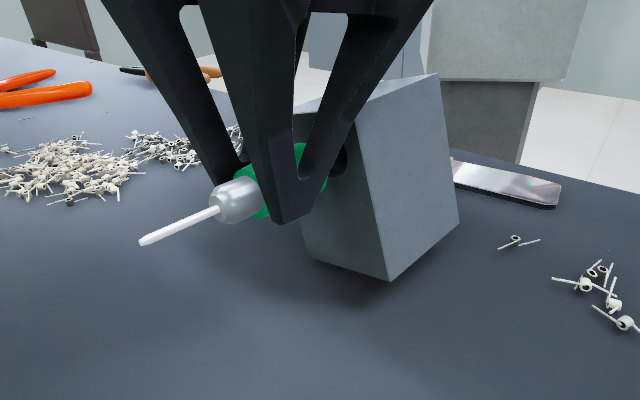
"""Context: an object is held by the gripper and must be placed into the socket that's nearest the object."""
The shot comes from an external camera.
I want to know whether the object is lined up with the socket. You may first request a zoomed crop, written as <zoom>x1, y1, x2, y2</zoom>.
<zoom>150, 40, 410, 300</zoom>
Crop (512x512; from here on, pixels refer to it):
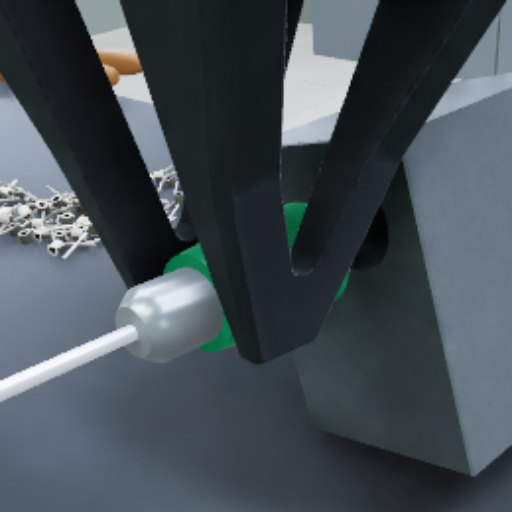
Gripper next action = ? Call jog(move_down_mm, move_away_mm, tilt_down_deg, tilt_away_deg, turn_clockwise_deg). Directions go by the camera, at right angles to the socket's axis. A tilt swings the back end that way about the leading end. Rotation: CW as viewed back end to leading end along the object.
jog(-2.3, -1.3, 2, 7, 0)
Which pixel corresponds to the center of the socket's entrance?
[348, 220]
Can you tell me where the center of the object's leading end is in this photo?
[312, 252]
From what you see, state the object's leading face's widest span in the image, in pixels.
108
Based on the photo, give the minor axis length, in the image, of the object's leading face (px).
74
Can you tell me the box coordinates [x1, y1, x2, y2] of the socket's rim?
[310, 168, 388, 271]
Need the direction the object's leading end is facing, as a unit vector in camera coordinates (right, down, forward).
[0.64, -0.35, 0.68]
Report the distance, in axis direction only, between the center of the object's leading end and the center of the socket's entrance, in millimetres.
9.4
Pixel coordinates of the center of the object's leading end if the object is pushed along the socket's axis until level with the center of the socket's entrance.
[349, 234]
